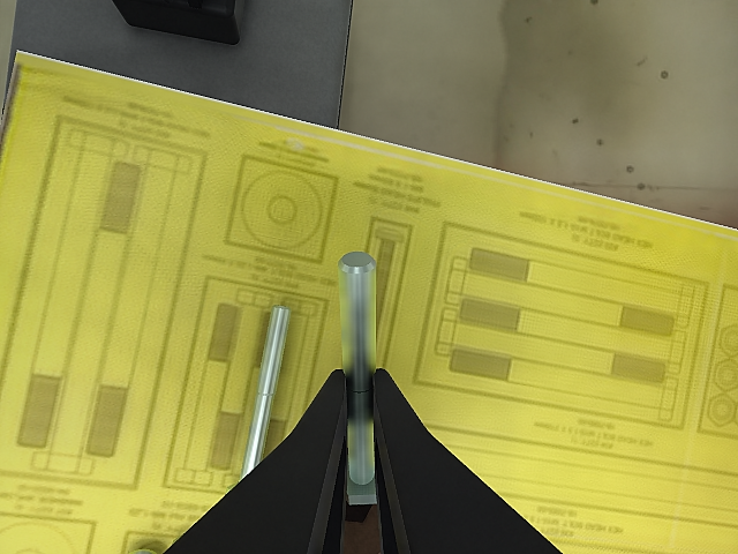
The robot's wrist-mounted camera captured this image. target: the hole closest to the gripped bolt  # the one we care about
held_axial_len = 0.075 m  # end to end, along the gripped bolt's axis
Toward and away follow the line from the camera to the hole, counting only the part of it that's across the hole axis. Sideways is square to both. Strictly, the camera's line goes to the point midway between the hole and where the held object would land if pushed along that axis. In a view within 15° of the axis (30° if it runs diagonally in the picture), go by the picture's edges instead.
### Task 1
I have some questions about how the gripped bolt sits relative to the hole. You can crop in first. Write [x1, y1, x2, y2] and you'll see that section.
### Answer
[230, 274, 510, 554]
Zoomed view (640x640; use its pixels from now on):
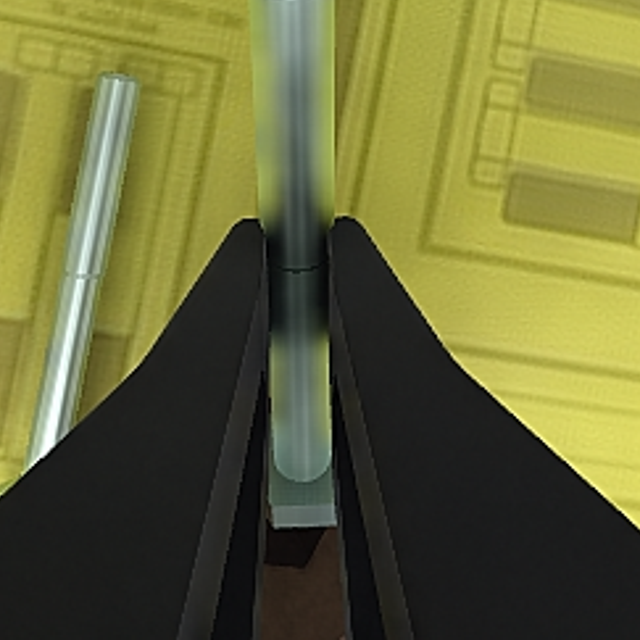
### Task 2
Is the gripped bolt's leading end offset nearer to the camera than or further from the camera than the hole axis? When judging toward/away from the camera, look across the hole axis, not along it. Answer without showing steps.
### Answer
Nearer
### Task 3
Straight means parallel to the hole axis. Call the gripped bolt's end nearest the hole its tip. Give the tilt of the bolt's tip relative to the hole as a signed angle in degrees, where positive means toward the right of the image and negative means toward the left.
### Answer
+14°
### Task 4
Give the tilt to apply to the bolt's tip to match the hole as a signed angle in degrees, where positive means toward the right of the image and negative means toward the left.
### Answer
-14°
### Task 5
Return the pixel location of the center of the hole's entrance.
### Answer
(273, 511)
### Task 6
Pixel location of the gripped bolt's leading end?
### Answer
(303, 480)
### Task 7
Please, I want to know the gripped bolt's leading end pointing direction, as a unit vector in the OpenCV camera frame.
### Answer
[0.01, 0.83, 0.55]
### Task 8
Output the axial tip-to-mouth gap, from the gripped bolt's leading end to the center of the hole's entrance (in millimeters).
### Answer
10.7
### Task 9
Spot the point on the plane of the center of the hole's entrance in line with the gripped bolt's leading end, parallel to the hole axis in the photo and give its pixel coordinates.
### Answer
(282, 526)
